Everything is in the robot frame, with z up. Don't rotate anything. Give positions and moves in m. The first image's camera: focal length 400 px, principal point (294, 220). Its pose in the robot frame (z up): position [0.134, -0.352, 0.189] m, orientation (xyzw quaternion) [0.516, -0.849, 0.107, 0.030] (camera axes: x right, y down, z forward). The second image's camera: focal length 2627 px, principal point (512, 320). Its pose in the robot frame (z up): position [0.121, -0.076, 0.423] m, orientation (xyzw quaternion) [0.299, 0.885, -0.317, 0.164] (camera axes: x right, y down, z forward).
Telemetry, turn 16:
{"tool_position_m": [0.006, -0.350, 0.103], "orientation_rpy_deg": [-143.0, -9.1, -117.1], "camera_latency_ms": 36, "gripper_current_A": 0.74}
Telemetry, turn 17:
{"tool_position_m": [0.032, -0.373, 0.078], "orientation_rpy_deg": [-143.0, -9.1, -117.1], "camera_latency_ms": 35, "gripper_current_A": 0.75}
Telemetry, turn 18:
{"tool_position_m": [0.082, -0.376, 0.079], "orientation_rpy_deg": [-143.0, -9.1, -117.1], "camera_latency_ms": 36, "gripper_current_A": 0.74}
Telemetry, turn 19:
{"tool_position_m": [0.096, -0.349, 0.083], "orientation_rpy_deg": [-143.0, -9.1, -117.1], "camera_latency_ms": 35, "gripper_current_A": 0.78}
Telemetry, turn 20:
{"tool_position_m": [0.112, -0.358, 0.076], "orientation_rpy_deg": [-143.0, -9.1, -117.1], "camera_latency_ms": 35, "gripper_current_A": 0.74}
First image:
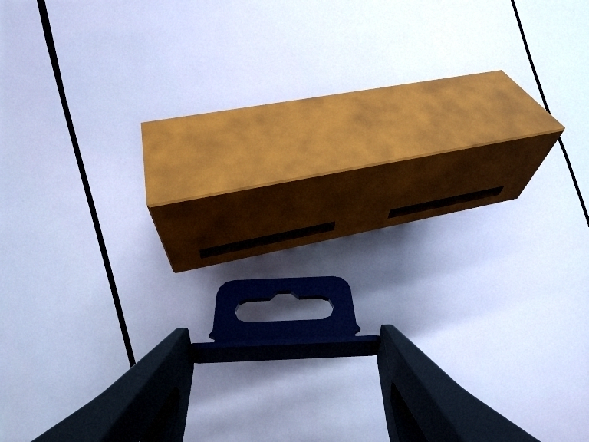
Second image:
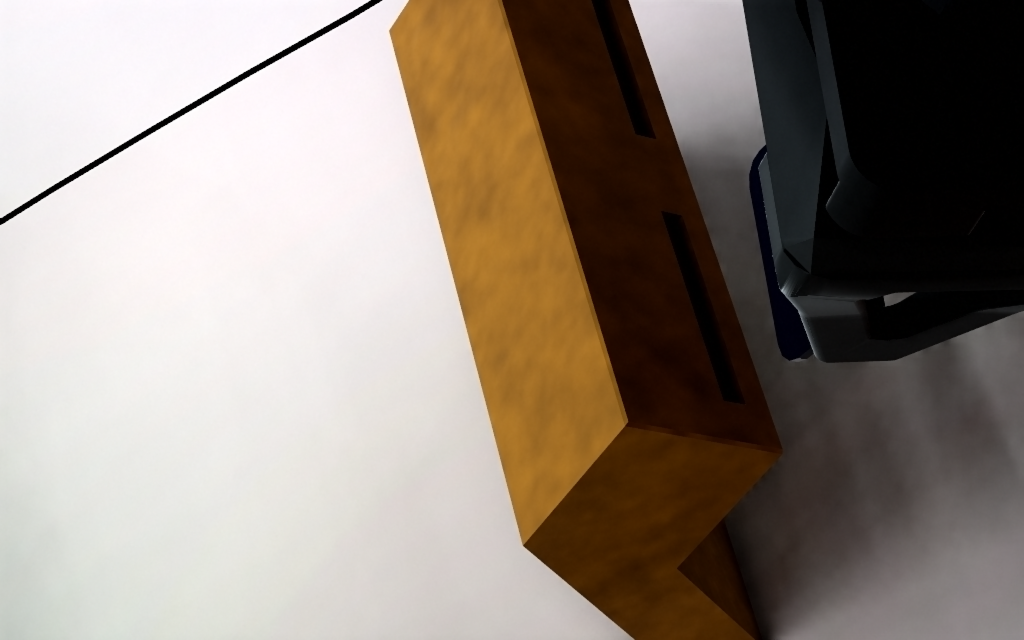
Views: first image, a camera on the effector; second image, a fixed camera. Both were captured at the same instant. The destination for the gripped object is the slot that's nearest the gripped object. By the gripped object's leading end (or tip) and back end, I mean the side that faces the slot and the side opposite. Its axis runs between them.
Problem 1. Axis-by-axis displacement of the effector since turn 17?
[0.080, 0.015, -0.002]
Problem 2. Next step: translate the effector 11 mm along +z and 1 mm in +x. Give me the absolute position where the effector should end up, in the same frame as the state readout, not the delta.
[0.113, -0.358, 0.087]
